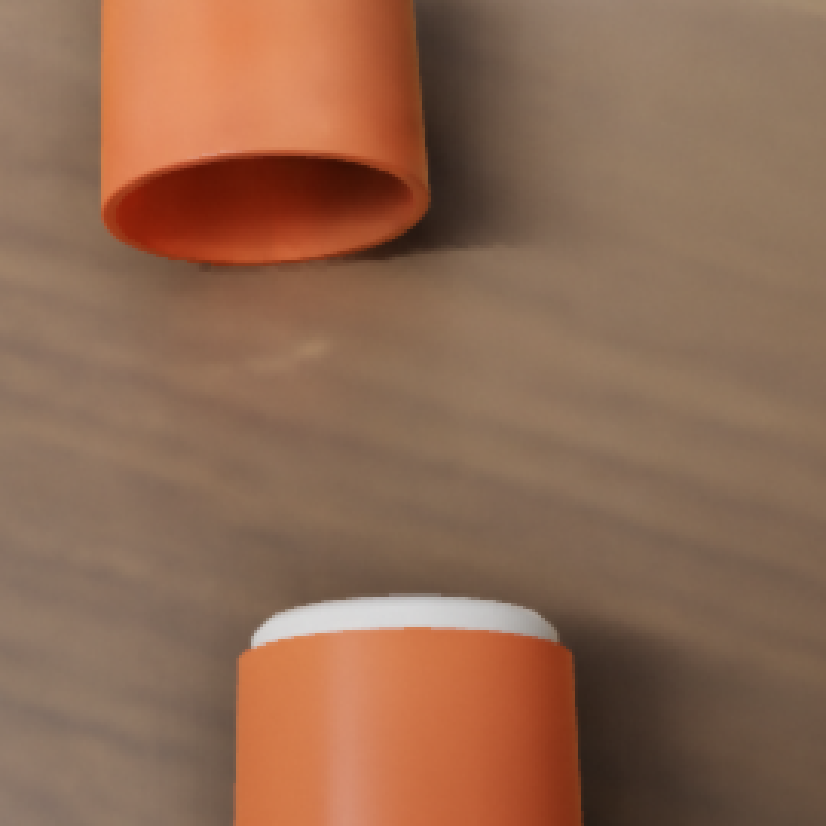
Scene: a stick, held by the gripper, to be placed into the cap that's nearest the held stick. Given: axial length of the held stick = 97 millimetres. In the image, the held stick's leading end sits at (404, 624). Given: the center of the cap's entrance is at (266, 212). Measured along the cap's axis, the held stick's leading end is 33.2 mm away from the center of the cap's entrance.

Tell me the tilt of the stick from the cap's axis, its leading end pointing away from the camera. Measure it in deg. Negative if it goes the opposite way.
1.5
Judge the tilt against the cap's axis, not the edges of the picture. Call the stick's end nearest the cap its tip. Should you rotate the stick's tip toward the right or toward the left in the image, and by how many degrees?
Toward the left, 3.0°
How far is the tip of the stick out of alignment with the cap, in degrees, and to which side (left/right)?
3.0 degrees, right
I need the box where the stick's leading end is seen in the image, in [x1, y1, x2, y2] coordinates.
[252, 592, 556, 653]
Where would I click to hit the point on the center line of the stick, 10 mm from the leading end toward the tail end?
(407, 770)
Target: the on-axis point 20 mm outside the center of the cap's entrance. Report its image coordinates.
(275, 456)
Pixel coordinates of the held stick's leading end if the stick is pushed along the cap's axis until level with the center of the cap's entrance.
(376, 202)
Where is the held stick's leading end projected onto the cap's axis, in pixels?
(282, 635)
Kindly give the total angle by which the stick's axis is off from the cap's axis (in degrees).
3.4 degrees
